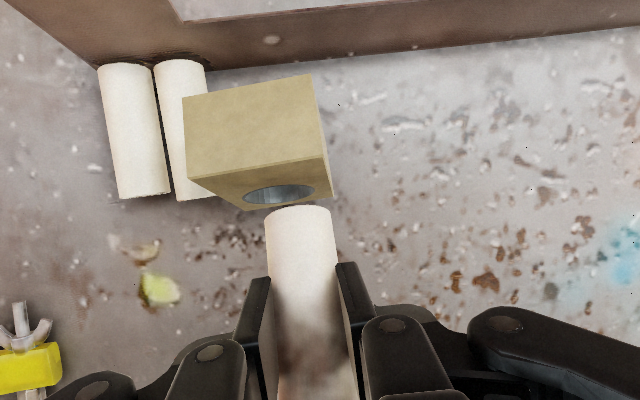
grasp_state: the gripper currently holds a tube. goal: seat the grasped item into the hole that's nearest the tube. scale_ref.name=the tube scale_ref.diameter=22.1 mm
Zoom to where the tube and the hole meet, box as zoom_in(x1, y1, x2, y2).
zoom_in(170, 70, 500, 400)
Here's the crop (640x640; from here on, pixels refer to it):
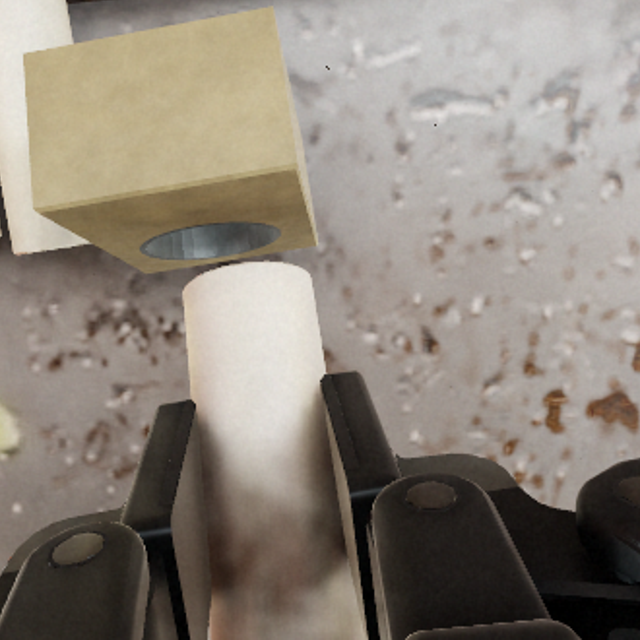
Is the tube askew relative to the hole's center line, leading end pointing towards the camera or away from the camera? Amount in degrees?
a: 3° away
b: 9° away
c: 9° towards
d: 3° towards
b
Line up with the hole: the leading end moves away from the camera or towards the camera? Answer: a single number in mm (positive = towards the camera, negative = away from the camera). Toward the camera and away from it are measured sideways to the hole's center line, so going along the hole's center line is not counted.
-16
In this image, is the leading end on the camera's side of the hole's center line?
Yes
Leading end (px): (247, 285)
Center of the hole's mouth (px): (211, 242)
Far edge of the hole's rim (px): (214, 256)
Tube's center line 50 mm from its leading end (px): (285, 607)
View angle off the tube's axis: 70°
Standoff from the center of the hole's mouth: 12 mm
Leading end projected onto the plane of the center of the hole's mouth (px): (238, 216)
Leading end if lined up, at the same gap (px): (218, 303)
